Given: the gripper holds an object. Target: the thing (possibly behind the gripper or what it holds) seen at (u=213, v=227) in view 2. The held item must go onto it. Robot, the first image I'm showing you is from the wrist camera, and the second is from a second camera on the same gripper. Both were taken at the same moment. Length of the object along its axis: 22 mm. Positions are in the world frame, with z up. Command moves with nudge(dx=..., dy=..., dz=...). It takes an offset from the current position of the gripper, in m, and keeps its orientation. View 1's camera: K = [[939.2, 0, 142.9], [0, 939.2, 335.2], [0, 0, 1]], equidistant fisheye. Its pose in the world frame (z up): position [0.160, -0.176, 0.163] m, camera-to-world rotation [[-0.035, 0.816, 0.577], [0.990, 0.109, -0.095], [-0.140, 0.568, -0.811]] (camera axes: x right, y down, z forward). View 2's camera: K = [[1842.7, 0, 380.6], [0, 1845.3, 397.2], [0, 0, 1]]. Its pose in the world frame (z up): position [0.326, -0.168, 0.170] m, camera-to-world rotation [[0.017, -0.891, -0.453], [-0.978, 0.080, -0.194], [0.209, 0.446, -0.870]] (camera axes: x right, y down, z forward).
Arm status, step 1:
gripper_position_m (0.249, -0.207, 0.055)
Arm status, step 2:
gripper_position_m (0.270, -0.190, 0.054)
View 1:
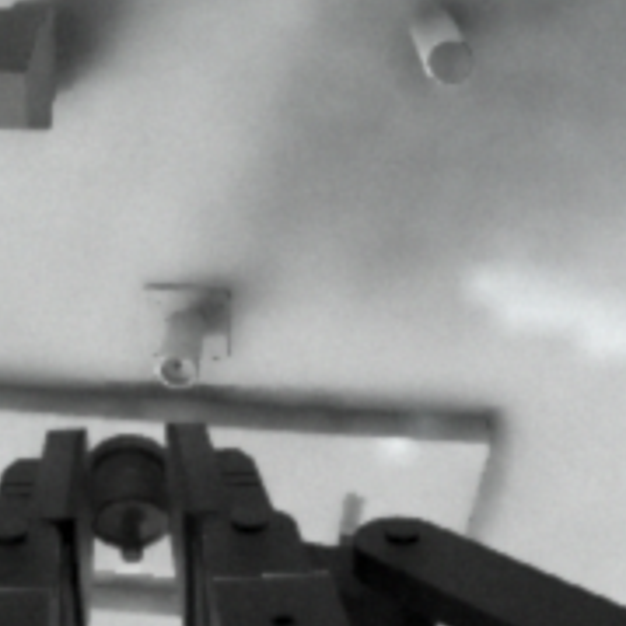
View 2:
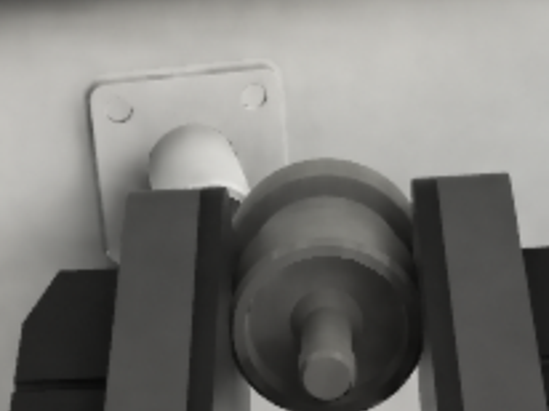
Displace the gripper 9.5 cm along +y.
nudge(dx=0.000, dy=0.095, dz=0.000)
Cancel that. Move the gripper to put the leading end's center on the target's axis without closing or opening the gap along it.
nudge(dx=-0.006, dy=0.006, dz=0.000)
